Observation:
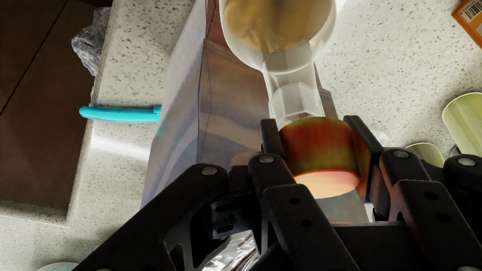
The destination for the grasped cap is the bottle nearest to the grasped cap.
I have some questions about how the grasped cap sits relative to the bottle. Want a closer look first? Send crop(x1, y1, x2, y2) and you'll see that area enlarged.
crop(230, 40, 400, 210)
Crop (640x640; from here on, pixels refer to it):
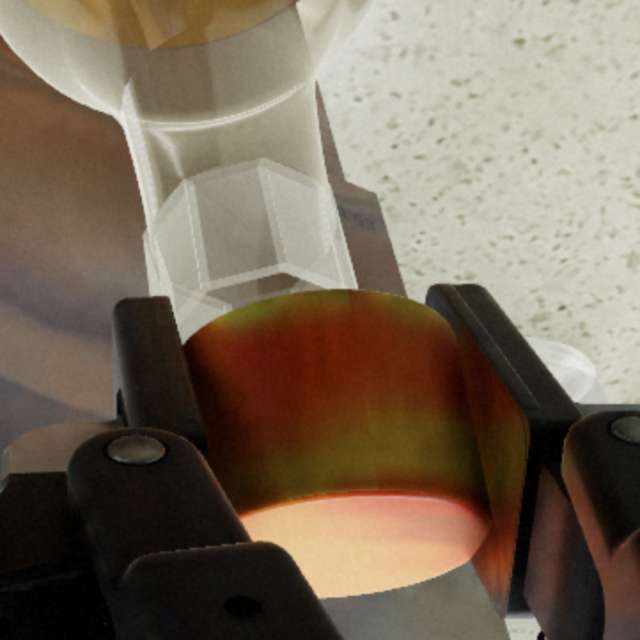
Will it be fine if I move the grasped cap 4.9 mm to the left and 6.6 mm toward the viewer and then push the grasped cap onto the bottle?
Not yet. That move goes the wrong way. Tilt the grasped cap's tail end 4° to the right and 16° toward the viewer, pivoting on its leading end. Shift the grasped cap 4.9 mm to the left and 6.6 mm away from the viewer. Then slide it straight on.
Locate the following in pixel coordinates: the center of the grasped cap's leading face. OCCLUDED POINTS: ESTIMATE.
[311, 355]
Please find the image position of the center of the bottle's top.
[263, 343]
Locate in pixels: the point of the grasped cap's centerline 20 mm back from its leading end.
[333, 527]
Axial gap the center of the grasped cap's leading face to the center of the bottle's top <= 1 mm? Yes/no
No
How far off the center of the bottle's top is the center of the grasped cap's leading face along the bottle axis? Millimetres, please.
9.5 mm
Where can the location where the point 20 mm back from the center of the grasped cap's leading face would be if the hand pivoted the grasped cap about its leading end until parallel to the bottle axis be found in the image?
[343, 499]
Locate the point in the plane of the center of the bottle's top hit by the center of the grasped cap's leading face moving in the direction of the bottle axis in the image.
[298, 295]
